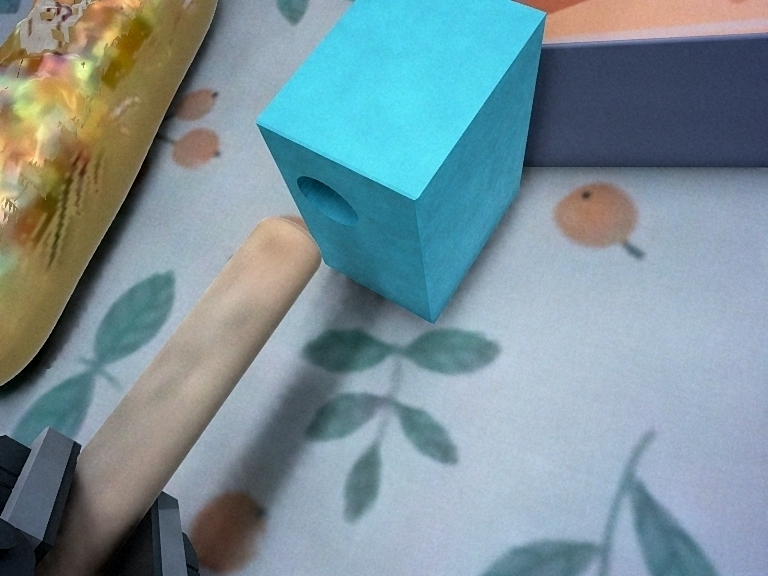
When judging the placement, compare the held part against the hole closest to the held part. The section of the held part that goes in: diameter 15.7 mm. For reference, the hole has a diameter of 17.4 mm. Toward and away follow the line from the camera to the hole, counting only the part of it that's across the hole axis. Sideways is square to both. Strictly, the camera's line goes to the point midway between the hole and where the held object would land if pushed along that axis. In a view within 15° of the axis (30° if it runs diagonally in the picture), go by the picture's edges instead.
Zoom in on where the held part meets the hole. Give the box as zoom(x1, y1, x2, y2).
zoom(90, 80, 470, 460)
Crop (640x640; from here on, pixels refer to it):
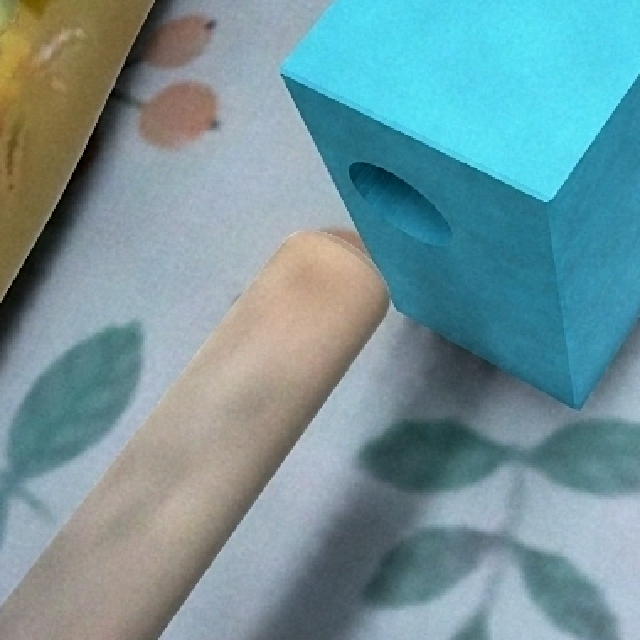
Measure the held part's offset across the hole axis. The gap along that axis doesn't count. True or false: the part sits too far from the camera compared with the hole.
False
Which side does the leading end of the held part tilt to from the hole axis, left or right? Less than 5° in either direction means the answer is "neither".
neither
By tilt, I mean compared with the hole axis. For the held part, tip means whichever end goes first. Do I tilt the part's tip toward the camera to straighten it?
Yes.
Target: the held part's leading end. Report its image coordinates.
[353, 254]
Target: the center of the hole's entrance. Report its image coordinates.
[400, 205]
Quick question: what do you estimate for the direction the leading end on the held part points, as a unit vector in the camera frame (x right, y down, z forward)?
[0.51, -0.79, 0.33]
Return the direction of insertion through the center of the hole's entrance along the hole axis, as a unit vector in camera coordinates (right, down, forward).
[0.54, -0.80, 0.27]
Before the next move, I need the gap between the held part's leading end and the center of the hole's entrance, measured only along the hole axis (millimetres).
12
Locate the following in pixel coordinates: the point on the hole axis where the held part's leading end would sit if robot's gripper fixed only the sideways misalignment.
[350, 272]
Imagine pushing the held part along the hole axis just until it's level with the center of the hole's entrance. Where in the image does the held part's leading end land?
[406, 183]
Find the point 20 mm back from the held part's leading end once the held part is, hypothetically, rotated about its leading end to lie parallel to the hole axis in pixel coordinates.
[258, 380]
